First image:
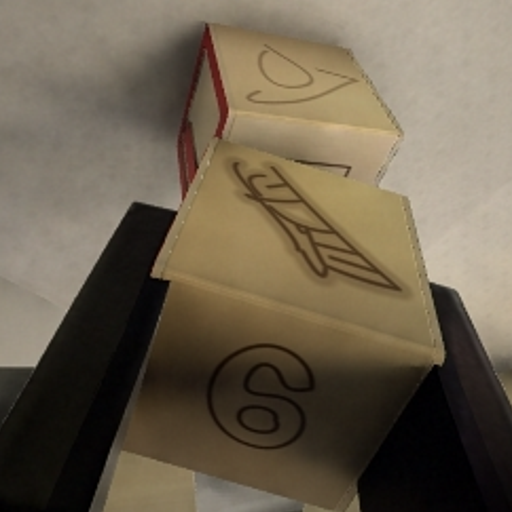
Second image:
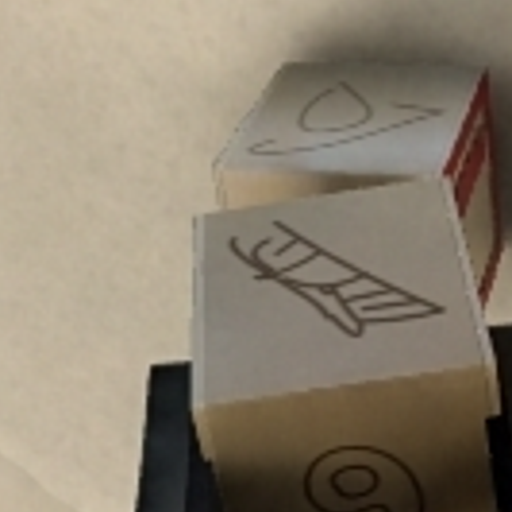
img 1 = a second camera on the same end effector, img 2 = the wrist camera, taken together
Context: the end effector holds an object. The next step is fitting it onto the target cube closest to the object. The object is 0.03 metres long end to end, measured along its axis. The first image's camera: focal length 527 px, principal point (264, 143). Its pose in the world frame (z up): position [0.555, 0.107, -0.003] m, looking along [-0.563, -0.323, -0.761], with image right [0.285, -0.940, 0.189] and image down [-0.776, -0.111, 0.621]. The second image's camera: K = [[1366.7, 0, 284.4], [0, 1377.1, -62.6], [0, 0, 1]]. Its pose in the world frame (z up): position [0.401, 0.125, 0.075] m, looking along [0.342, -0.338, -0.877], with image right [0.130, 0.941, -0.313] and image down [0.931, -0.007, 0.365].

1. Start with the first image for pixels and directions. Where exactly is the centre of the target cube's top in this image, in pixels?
(292, 194)
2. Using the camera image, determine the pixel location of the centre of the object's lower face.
(281, 241)
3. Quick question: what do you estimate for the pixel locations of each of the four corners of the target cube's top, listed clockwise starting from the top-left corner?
(228, 110), (406, 134), (339, 255), (186, 248)
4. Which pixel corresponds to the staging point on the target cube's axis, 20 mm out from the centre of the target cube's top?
(325, 293)
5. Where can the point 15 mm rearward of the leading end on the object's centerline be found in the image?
(271, 310)
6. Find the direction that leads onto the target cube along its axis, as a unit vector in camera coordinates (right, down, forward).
[-0.19, -0.62, 0.76]
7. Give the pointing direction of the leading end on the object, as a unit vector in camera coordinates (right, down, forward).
[0.11, -0.45, 0.89]
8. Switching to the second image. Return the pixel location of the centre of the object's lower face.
(338, 291)
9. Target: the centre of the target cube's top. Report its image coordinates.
(337, 274)
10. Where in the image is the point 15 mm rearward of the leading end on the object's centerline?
(349, 384)
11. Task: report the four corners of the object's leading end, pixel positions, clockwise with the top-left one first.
(194, 211), (448, 172), (471, 364), (236, 399)
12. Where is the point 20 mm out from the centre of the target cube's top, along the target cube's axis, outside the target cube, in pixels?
(288, 377)
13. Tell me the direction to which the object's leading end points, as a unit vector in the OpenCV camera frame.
[-0.05, -0.45, 0.89]
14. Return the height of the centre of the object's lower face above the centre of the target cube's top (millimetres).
7.8
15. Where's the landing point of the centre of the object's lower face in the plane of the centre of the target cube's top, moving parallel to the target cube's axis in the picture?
(355, 254)
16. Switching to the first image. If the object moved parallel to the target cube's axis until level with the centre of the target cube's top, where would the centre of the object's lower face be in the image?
(271, 206)
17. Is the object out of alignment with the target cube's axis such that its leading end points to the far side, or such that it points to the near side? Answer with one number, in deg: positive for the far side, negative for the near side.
17
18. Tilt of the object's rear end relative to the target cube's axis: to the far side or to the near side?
Near side
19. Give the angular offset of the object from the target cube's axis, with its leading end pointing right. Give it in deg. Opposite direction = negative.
14
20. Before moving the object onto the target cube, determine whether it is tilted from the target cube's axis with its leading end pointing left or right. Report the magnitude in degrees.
14° right
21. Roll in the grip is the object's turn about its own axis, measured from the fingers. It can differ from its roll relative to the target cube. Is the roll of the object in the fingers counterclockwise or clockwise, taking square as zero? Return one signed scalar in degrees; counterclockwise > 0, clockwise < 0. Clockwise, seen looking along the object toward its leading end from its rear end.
1
